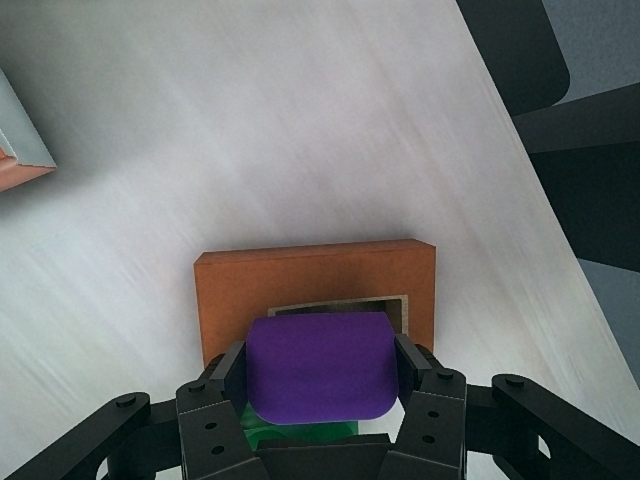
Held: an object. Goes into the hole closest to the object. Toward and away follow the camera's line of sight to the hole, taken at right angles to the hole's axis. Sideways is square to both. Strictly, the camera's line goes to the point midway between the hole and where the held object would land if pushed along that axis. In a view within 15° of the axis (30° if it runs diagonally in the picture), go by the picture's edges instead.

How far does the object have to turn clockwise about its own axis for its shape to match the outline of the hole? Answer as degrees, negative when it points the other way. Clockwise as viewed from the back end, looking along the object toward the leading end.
0.3
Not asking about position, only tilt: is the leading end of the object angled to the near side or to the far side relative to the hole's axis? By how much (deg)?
Near side, 1.0 deg
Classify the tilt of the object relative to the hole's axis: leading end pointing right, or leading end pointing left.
Right
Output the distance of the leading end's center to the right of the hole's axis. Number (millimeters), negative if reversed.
-11
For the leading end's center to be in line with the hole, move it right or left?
Right
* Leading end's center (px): (321, 341)
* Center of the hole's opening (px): (341, 334)
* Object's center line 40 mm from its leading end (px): (323, 400)
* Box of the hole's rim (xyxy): [274, 297, 402, 372]
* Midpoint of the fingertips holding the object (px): (320, 360)
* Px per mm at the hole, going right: 2.0
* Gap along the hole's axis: 5 mm
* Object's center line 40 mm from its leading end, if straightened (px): (339, 391)
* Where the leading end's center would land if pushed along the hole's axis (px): (319, 337)
